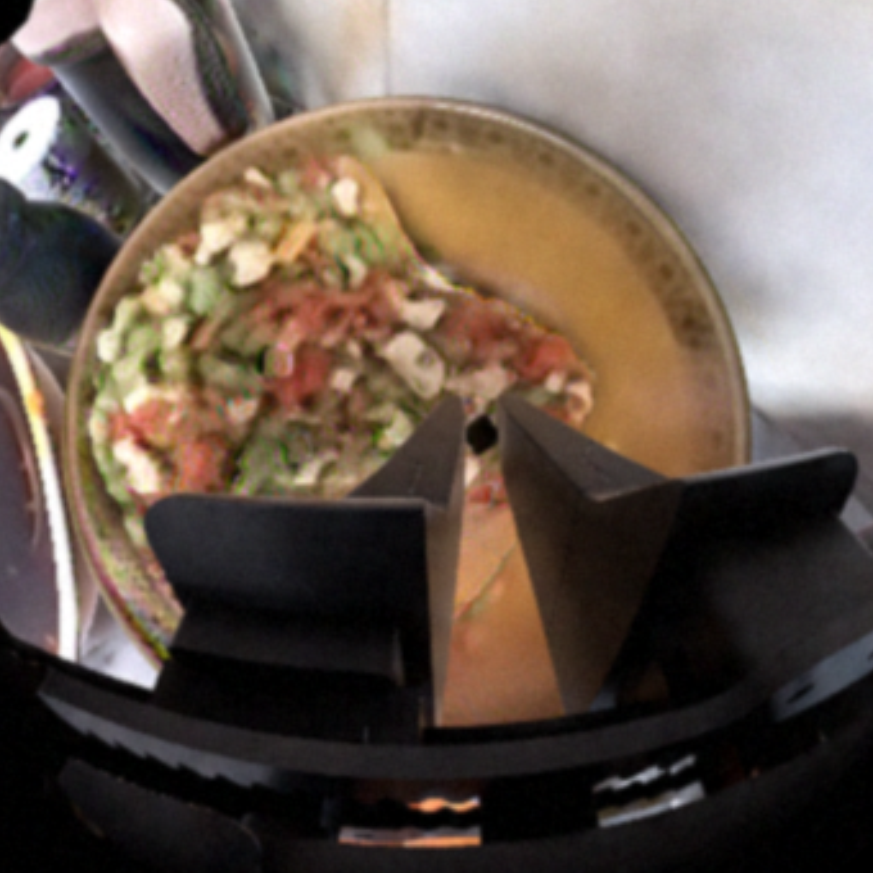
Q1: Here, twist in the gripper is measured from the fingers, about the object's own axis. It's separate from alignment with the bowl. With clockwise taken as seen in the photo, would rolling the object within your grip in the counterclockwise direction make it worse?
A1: Yes
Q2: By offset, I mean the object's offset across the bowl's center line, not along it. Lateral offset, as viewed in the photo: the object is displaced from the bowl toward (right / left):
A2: Right
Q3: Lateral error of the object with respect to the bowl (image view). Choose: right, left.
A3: Right
